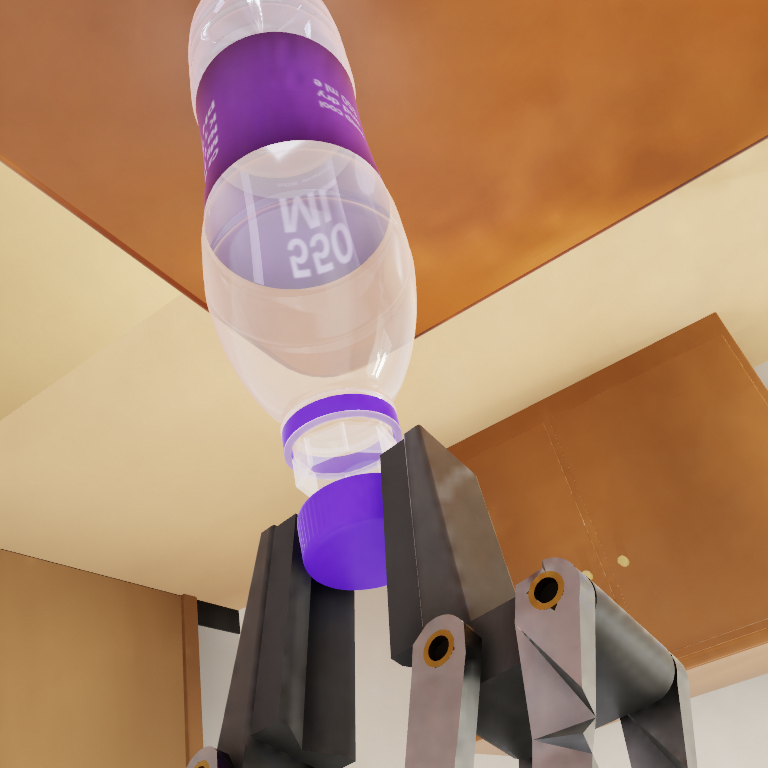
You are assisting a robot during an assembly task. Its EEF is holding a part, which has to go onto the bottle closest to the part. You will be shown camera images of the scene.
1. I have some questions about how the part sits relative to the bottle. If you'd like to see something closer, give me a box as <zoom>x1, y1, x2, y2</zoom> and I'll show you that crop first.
<zoom>240, 400, 440, 600</zoom>
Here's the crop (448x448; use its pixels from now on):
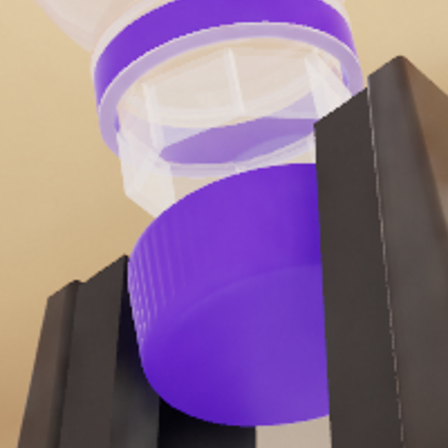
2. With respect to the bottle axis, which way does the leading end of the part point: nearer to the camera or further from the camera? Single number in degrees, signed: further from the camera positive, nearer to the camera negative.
9
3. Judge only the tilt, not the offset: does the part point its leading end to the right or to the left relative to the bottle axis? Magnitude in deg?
right, 1 degree
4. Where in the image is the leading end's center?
[277, 257]
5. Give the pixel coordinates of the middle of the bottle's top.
[246, 172]
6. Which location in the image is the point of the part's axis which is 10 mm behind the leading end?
[292, 335]
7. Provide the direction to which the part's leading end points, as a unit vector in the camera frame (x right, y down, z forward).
[-0.18, -0.69, 0.70]
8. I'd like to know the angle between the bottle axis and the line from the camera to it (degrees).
61 degrees
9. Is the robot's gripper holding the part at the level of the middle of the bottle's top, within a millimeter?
no
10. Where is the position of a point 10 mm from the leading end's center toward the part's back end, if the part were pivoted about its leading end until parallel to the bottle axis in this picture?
[294, 341]
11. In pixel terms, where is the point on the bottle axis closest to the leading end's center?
[263, 259]
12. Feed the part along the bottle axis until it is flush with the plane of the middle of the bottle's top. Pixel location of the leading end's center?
[259, 170]
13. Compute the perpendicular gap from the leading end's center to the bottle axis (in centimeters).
0.2 cm
